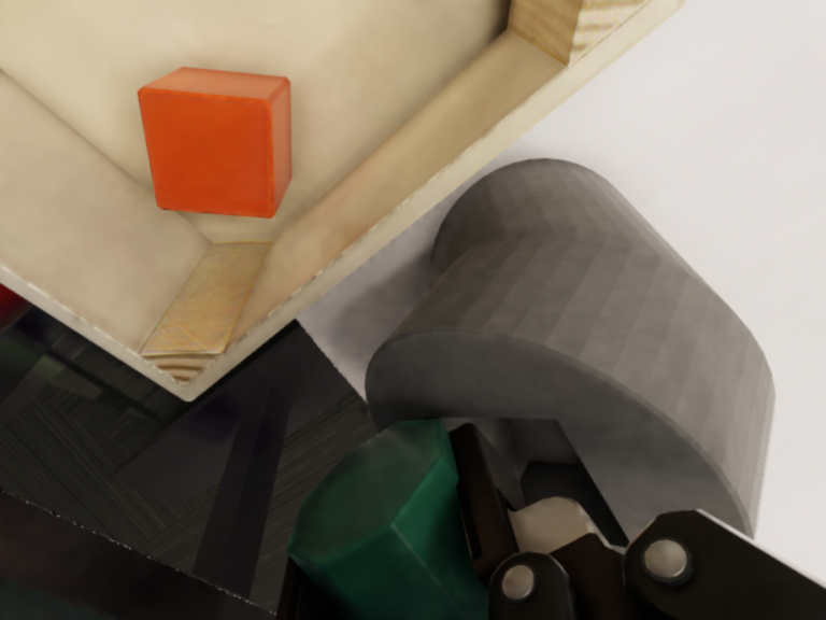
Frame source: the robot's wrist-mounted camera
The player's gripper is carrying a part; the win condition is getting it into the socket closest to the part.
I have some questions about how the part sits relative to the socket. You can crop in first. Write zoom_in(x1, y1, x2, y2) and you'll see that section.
zoom_in(260, 120, 760, 620)
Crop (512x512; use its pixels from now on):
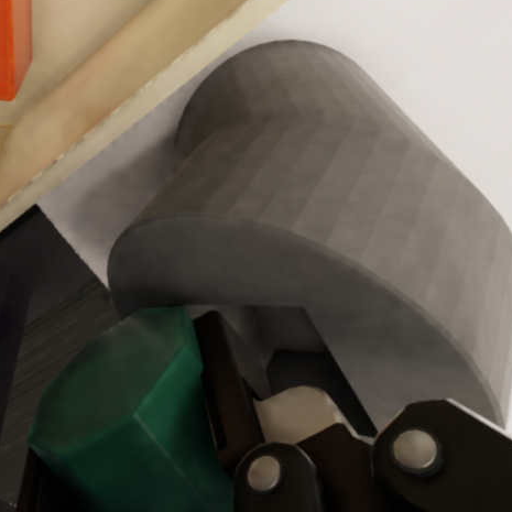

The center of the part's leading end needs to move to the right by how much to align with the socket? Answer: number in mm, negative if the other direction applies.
11

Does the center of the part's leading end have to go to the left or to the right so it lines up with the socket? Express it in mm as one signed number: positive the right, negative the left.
11

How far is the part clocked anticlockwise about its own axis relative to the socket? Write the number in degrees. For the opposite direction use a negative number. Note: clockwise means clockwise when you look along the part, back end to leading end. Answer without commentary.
7

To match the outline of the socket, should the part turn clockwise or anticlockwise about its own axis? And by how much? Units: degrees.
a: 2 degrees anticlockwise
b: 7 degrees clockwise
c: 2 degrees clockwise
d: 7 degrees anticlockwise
b

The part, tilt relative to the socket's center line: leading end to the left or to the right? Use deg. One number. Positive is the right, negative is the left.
5

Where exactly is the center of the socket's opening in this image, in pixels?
x=268, y=368

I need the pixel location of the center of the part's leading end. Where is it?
x=209, y=372

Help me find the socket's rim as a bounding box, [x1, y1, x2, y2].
[164, 303, 384, 441]

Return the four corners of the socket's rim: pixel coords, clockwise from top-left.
x=164, y=303, x=302, y=306, x=384, y=441, x=243, y=411

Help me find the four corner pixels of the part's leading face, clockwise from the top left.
x=137, y=307, x=187, y=304, x=285, y=440, x=228, y=427

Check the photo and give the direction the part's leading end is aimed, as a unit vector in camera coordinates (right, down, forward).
[0.59, -0.56, 0.57]

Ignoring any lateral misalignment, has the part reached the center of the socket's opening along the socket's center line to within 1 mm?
no

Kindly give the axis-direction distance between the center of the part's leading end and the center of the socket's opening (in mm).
9 mm

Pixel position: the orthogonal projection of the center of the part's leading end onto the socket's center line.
x=251, y=400

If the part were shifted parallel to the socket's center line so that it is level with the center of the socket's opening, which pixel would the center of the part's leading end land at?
x=227, y=341
